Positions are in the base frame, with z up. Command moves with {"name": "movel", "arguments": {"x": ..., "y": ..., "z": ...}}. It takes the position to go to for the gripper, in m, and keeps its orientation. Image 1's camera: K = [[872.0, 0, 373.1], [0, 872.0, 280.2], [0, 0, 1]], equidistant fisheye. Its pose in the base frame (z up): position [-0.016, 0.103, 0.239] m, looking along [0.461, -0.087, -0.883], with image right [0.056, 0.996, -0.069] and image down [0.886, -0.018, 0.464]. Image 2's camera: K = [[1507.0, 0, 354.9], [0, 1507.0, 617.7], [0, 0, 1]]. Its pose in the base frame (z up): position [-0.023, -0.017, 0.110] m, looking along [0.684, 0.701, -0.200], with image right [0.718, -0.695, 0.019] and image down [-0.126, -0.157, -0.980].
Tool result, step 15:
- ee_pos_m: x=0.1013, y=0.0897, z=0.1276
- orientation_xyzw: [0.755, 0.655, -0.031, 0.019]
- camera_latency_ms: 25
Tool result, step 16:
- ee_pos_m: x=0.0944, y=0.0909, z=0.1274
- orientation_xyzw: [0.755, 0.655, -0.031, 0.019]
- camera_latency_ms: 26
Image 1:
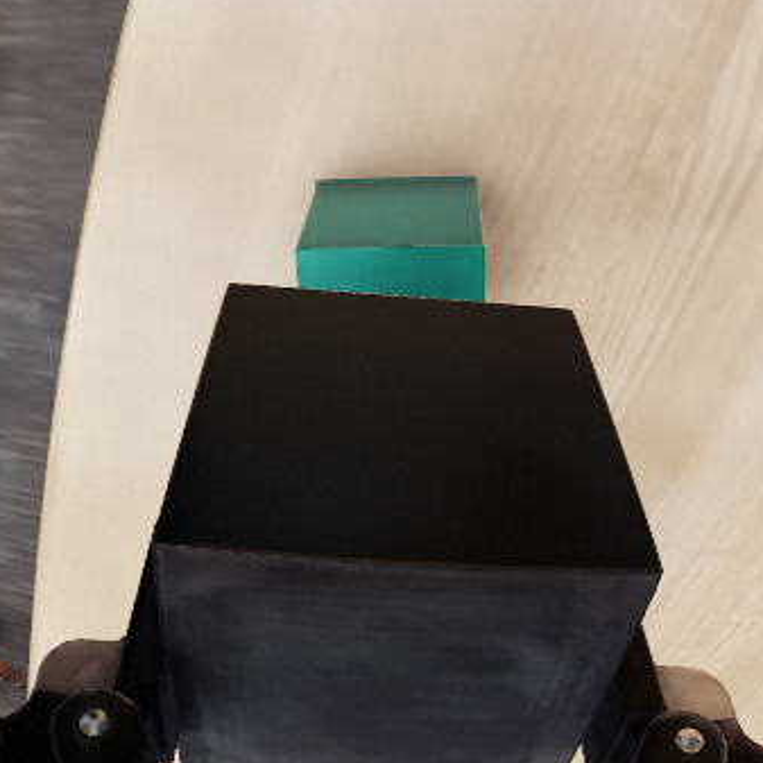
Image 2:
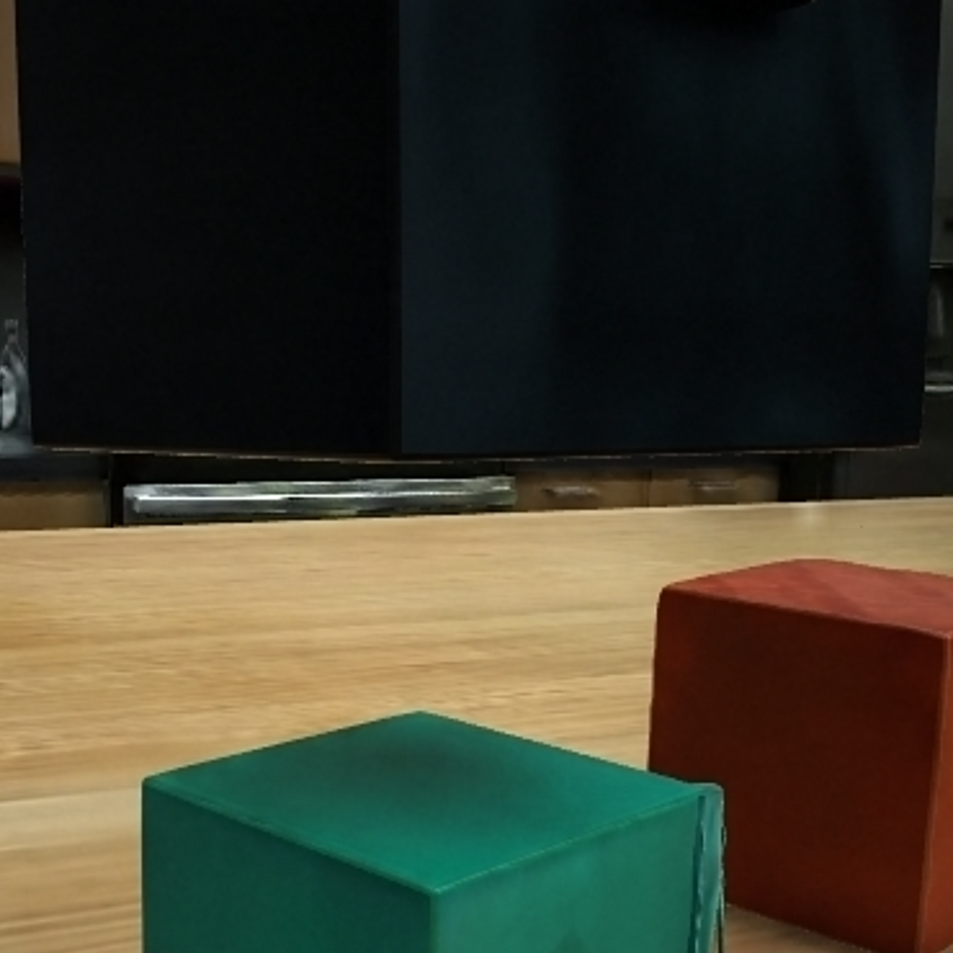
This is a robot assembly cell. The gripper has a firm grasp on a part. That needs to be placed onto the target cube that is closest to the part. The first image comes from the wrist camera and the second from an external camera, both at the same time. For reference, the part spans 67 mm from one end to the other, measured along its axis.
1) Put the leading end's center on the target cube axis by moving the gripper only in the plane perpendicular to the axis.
{"name": "movel", "arguments": {"x": 0.0920, "y": 0.0908, "z": 0.1274}}

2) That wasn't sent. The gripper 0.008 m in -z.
{"name": "movel", "arguments": {"x": 0.0944, "y": 0.0909, "z": 0.1194}}

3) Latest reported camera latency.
26 ms
